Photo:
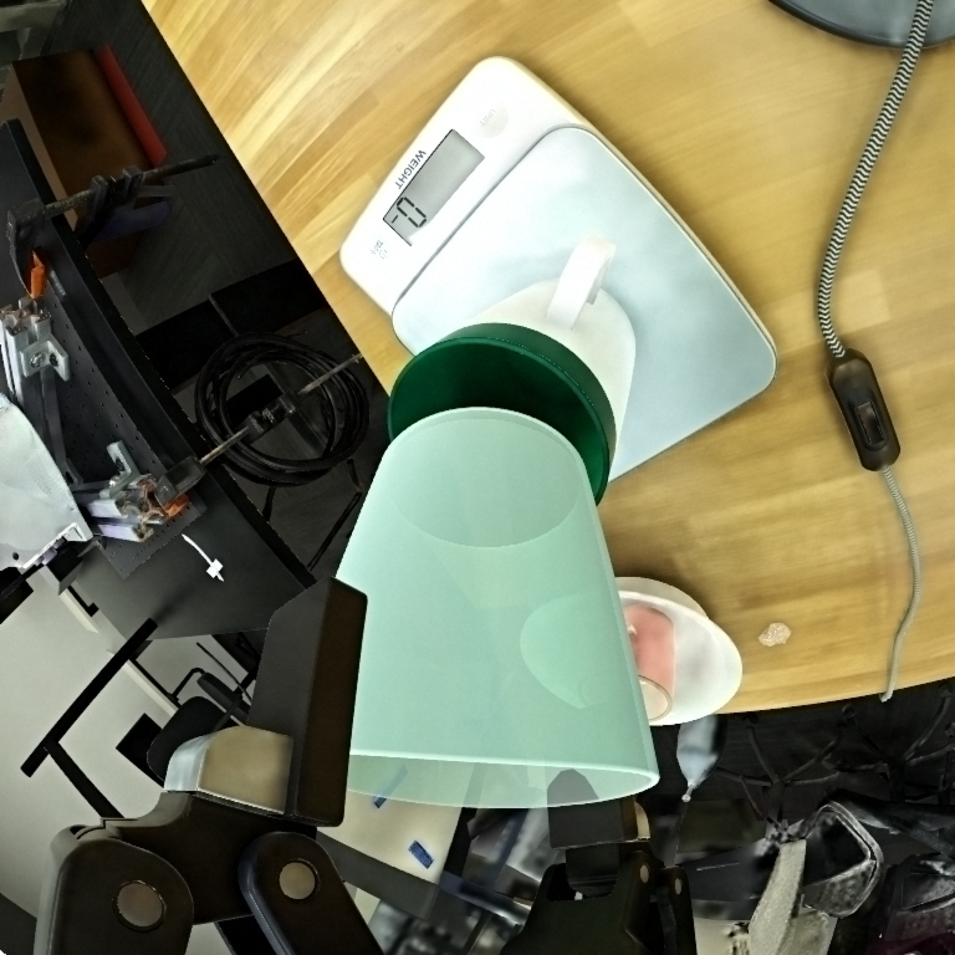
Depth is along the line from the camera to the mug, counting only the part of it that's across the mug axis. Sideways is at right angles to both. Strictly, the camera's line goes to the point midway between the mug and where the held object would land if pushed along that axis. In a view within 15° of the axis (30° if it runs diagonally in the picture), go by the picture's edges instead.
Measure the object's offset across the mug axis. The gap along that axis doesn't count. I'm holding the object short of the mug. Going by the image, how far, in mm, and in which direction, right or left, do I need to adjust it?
3.8 mm, left

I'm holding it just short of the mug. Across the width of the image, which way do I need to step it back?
To the left.

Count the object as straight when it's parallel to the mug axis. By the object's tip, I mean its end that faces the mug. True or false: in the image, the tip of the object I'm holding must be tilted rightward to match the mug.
True
